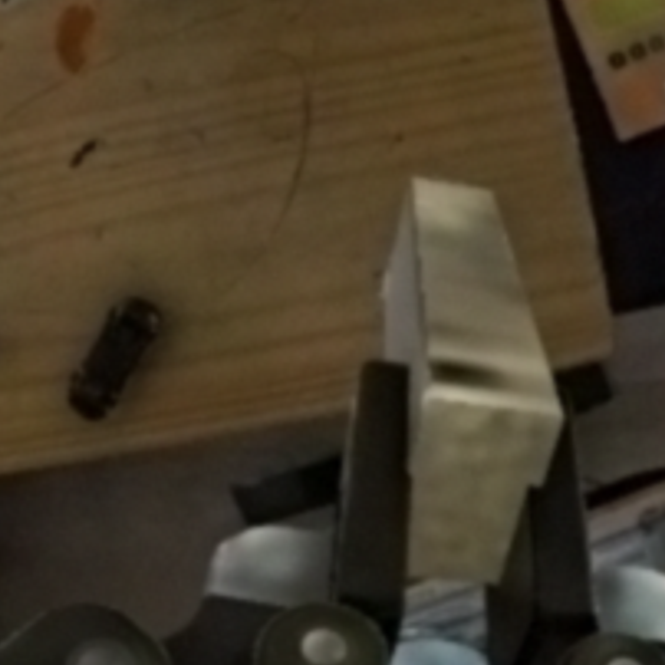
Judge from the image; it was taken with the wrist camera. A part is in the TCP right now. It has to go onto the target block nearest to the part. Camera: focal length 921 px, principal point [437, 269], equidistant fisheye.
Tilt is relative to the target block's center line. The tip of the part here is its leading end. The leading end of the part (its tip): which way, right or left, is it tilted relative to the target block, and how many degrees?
Left, 2°
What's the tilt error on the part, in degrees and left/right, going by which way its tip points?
2° left
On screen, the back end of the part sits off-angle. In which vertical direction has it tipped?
Down
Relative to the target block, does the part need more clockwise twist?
Yes.
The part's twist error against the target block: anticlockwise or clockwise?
The twist error is anticlockwise.
